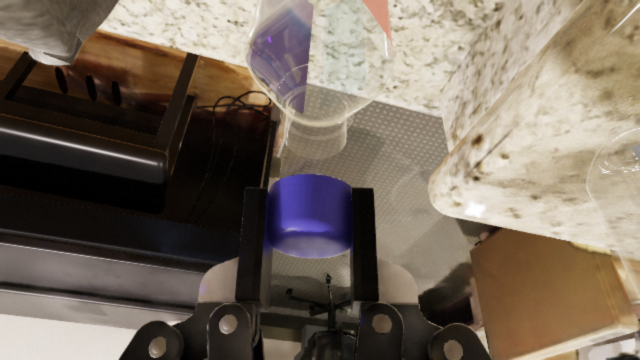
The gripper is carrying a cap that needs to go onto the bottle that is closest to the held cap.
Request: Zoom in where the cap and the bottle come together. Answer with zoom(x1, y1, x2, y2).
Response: zoom(170, 60, 400, 290)
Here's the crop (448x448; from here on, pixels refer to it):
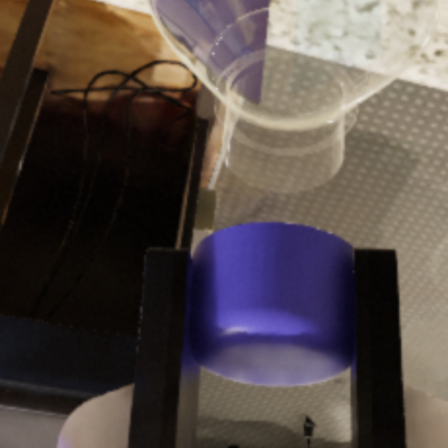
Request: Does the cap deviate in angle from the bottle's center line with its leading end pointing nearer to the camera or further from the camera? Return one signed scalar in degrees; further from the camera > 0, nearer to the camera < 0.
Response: -8
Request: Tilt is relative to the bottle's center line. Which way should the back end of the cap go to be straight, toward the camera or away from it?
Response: Toward the camera, by 8°.
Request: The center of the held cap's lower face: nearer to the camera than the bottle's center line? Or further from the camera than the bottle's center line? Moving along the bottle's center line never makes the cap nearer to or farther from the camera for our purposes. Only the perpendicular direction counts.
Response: Nearer
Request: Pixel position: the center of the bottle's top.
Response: [282, 154]
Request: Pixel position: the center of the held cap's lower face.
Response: [277, 261]
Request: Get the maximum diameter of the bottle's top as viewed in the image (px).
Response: 122
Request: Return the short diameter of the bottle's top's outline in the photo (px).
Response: 82
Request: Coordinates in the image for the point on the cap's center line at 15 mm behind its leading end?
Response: [273, 338]
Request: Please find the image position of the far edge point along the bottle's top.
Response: [280, 193]
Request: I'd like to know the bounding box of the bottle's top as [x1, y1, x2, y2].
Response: [221, 110, 343, 193]
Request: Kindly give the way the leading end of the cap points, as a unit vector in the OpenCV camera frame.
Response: [0.04, -0.88, 0.48]
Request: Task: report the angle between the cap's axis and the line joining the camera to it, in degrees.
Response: 64
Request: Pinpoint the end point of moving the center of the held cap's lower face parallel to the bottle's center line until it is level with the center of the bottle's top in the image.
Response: [284, 148]
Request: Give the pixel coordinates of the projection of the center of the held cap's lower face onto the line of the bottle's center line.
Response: [275, 267]
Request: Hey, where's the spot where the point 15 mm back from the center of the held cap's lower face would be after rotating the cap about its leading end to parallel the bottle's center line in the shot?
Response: [273, 333]
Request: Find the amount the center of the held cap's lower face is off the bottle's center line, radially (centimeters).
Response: 0.19
